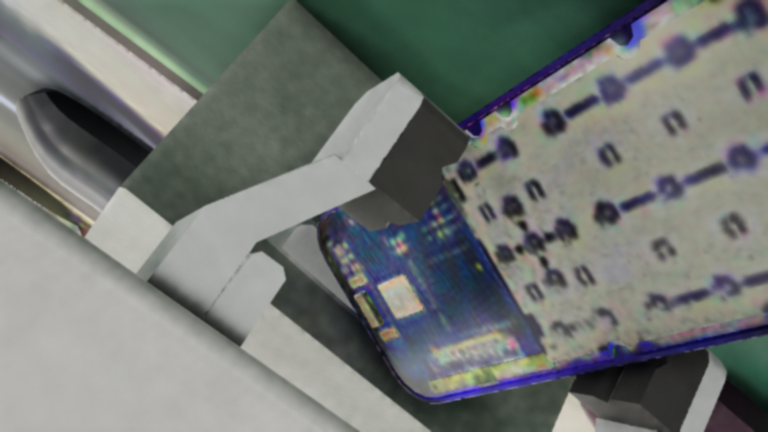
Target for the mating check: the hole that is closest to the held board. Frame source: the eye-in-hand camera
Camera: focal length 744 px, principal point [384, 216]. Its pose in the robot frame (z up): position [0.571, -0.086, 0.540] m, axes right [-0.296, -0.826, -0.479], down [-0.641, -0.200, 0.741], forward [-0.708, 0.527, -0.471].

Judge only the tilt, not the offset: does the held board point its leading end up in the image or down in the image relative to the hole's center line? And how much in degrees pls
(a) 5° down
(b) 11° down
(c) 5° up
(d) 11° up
a
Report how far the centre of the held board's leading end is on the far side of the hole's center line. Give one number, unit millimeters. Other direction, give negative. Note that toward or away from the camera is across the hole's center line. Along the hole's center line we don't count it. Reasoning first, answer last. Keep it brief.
Leading end at [369, 310], hole at [372, 300]
Gap along the axis ≈ 2.1 mm
Pushed straight in, it lands at [365, 311]
Its miss has a component of 9.2 px closer to the camera
Scale that way ≈ 3.75 px/mm
Offset = 9.2 / 3.75 = 2.5 mm
So: -2.5
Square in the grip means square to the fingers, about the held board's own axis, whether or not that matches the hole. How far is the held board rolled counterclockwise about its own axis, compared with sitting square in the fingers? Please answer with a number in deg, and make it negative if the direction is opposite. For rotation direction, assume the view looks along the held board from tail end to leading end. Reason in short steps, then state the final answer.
Across its leading end, its midline runs from [326, 237] to [413, 383]
Square in the fingers, that would run from [303, 260] to [431, 357]
So it's rolled about 25° clockwise
So: -25
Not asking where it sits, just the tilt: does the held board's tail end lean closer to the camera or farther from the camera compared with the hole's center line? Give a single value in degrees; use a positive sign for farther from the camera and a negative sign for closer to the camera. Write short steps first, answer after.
If it were straight, the held board would be seen about 29° from end-on
It's seen about 35° from end-on
Its tail end leans 35 - 29 = 6° farther from the camera, so its leading end points closer to the camera
So: +6
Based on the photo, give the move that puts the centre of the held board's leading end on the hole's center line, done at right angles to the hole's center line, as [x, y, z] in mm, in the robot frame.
[0.1, 0.1, -3.3]
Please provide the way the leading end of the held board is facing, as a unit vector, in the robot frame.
[-0.59, 0.80, 0.14]
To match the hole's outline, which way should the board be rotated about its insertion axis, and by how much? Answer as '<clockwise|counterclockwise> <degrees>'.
counterclockwise 23
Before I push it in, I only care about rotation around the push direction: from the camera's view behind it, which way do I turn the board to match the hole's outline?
Counterclockwise
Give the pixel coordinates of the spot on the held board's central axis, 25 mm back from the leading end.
[435, 283]
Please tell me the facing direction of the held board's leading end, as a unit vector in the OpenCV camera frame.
[-0.55, 0.32, 0.77]
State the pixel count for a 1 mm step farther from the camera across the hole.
3.7
